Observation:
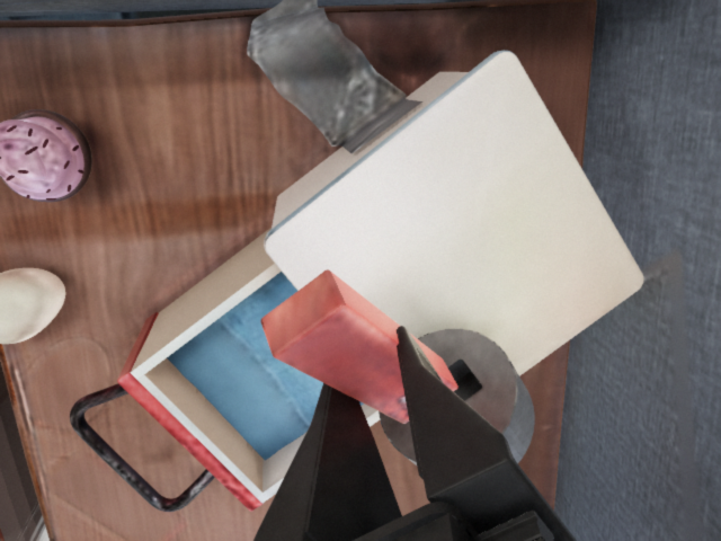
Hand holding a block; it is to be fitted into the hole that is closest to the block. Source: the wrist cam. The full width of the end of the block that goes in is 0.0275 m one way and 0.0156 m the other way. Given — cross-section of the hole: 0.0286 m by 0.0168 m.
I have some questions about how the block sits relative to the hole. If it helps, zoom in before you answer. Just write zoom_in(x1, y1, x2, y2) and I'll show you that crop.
zoom_in(210, 170, 510, 470)
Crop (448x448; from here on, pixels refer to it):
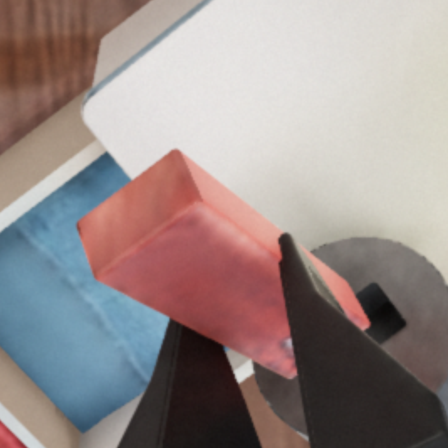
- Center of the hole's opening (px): (349, 332)
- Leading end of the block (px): (318, 330)
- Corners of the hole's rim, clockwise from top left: (293, 340), (375, 280), (408, 324), (322, 387)
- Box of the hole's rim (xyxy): [293, 280, 408, 387]
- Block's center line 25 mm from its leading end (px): (276, 303)
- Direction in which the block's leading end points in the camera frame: [0.51, 0.43, 0.75]
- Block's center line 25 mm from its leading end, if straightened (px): (283, 293)
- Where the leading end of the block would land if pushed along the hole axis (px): (326, 339)
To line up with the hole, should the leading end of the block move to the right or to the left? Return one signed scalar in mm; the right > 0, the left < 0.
7
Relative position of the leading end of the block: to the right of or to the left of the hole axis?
Left
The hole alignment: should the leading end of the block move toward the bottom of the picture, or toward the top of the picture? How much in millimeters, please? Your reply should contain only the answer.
1 mm up
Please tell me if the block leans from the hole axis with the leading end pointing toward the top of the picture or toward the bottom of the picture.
Up
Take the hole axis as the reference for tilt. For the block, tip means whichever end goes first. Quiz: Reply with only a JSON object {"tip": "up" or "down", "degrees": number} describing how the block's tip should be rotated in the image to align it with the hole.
{"tip": "down", "degrees": 5.4}
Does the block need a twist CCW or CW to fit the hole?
It needs a 5.8° twist CCW.
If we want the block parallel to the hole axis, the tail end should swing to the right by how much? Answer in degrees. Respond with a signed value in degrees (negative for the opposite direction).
5.0
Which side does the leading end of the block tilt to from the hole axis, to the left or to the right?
Right
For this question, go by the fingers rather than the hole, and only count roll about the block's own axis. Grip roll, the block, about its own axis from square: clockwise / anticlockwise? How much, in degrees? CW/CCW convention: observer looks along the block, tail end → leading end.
5.8 degrees anticlockwise
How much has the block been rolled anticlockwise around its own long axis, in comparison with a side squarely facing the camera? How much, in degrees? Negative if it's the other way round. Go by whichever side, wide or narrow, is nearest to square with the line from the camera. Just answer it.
-27.2
